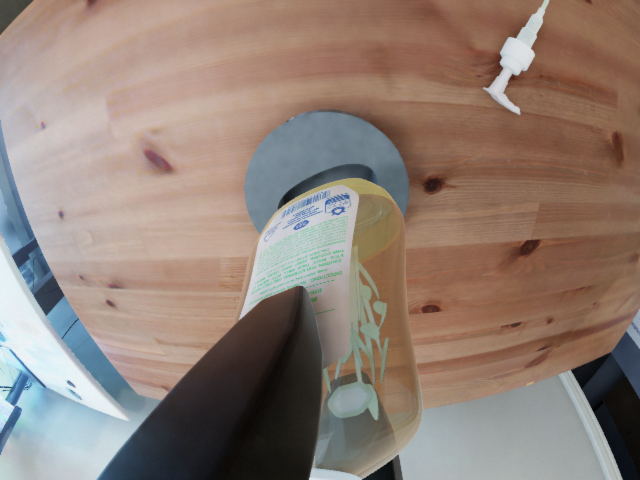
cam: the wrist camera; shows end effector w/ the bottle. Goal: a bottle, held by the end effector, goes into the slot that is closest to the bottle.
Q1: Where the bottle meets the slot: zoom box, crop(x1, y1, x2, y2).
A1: crop(180, 80, 480, 380)
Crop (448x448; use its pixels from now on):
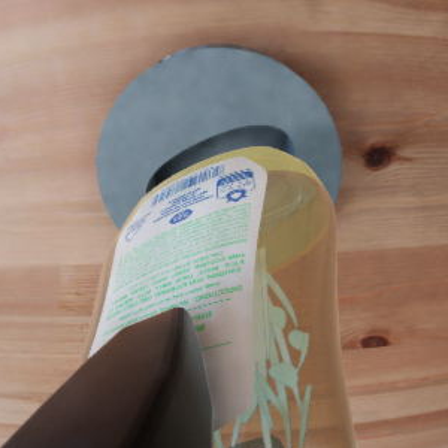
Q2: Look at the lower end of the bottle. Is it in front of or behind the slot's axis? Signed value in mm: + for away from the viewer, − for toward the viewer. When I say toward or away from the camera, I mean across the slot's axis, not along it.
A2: -6.6
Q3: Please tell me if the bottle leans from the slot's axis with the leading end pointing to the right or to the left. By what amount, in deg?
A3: 1° right
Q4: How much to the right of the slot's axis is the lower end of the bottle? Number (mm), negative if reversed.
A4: -0.7
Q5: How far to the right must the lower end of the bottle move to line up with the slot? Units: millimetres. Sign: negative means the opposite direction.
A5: 0.7
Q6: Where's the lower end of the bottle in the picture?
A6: (216, 204)
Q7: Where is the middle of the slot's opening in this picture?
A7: (218, 175)
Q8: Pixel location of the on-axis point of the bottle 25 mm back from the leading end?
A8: (214, 238)
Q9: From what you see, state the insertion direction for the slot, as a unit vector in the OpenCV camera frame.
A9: [0.03, -0.49, 0.87]
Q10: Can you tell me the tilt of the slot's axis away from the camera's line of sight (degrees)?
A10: 21
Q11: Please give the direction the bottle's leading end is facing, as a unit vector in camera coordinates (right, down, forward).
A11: [0.04, -0.50, 0.86]
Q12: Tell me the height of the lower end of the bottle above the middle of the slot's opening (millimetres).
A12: 48.6
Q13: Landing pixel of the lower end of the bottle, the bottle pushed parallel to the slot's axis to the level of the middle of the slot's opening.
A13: (217, 162)
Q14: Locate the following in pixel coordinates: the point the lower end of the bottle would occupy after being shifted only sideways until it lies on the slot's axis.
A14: (217, 220)
